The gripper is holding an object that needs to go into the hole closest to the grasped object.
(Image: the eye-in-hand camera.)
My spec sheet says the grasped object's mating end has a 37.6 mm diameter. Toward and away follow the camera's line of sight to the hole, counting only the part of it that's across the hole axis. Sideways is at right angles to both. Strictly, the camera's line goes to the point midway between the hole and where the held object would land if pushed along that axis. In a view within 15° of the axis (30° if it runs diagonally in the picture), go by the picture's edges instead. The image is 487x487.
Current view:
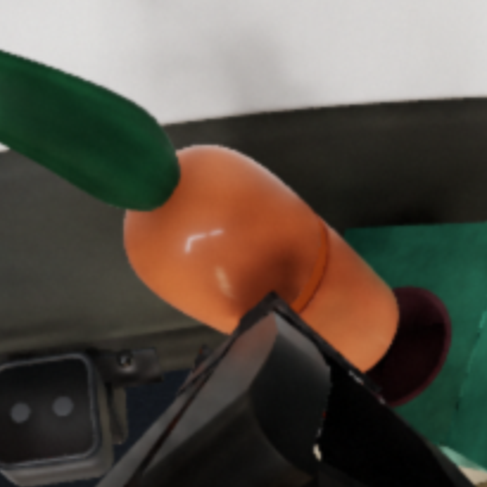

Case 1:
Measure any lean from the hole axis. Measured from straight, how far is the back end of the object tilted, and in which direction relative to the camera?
5°, toward the camera
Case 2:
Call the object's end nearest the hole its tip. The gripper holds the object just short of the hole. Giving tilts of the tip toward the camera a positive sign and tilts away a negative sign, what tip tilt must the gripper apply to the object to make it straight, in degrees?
+5°
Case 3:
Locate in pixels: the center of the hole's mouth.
(390, 346)
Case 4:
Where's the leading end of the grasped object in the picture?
(348, 326)
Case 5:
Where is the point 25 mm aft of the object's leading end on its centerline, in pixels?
(298, 291)
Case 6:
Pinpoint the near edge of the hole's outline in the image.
(430, 375)
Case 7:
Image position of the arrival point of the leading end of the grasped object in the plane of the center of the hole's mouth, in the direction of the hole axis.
(381, 349)
